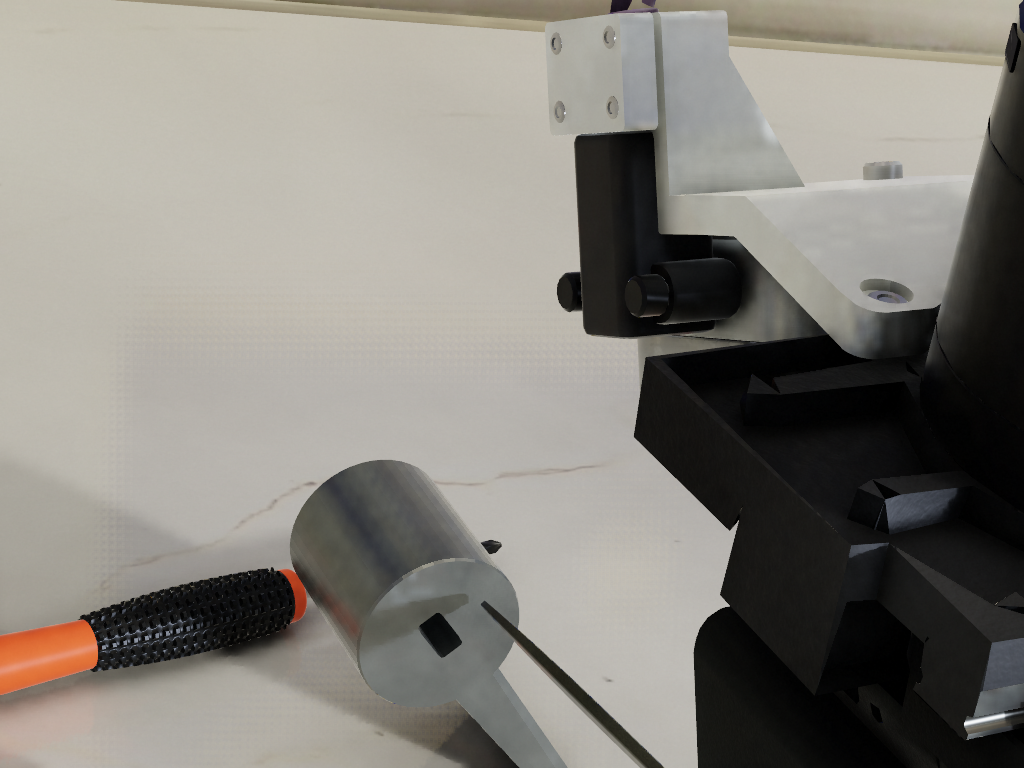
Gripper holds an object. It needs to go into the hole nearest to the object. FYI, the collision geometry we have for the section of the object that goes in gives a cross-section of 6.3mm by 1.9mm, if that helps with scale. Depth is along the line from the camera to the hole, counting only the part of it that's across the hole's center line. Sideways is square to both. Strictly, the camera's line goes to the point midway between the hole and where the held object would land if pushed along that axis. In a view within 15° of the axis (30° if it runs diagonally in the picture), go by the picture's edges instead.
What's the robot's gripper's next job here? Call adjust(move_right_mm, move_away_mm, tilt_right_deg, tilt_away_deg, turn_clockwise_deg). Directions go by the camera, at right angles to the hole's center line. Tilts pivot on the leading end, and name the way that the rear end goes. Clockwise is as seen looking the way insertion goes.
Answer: adjust(-9.3, 3.1, -6, 4, 1)
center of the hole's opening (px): [440, 635]
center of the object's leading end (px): [484, 605]
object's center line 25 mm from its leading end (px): [550, 669]
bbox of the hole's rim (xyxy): [416, 610, 463, 659]
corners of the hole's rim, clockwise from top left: [416, 627], [438, 610], [463, 642], [441, 659]
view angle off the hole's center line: 41°
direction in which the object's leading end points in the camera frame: [-0.44, -0.35, 0.82]
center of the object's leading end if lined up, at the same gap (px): [448, 647]
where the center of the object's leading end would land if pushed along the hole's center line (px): [475, 592]
